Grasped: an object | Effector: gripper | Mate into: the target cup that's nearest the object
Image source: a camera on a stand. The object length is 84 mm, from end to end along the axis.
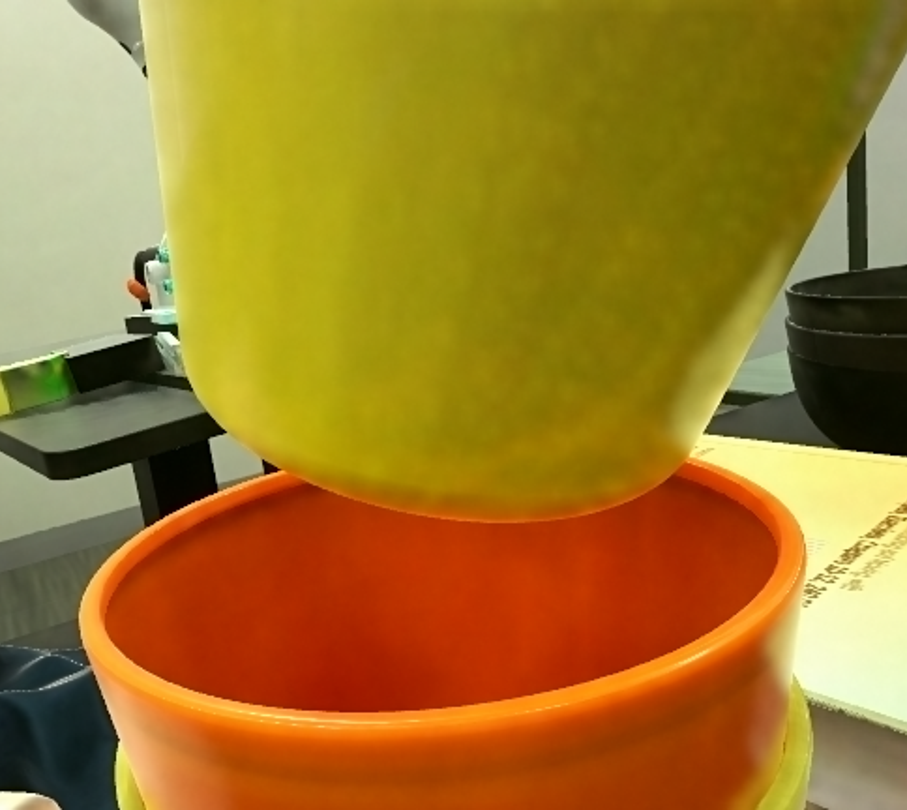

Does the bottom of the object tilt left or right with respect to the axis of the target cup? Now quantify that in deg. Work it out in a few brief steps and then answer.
Bottom at [430, 405]
30 mm back along its center line: [477, 139]
If it were straight, that would be at [397, 139]
The difference has a component of 75.4 px right
At about 9.57 px/mm, that's 75.4 / 9.57 = 7.9 mm
Its top leans asin(7.9 / 30) = 15° that way, so its bottom points left
=> left, 15°
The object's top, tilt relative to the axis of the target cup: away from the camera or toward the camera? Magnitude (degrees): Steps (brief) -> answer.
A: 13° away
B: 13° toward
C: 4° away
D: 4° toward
If it were straight, the object would be seen about 78° from end-on
It's seen about 65° from end-on
Its top leans 78 - 65 = 13° toward the camera, so its bottom points away from the camera
=> B
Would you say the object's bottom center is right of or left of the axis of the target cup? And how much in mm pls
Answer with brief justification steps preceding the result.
Bottom at [430, 405], target cup at [423, 527]
Gap along the axis ≈ 13.5 mm
Pushed straight in, it lands at [443, 514]
Its miss has a component of 21.5 px right
Scale that way ≈ 8.49 px/mm
Offset = 21.5 / 8.49 = 2.5 mm
=> right, 2.5 mm
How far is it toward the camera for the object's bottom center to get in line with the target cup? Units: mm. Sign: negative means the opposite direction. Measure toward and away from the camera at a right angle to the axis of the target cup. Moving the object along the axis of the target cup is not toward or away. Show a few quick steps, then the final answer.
Bottom at [430, 405], target cup at [423, 527]
Gap along the axis ≈ 13.5 mm
Pushed straight in, it lands at [443, 514]
Its miss has a component of 10.6 px away from the camera
Scale that way ≈ 2.94 px/mm
Offset = 10.6 / 2.94 = 3.6 mm
=> 3.6
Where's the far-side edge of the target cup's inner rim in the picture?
[416, 446]
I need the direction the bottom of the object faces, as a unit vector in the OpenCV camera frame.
[-0.12, 0.89, 0.43]
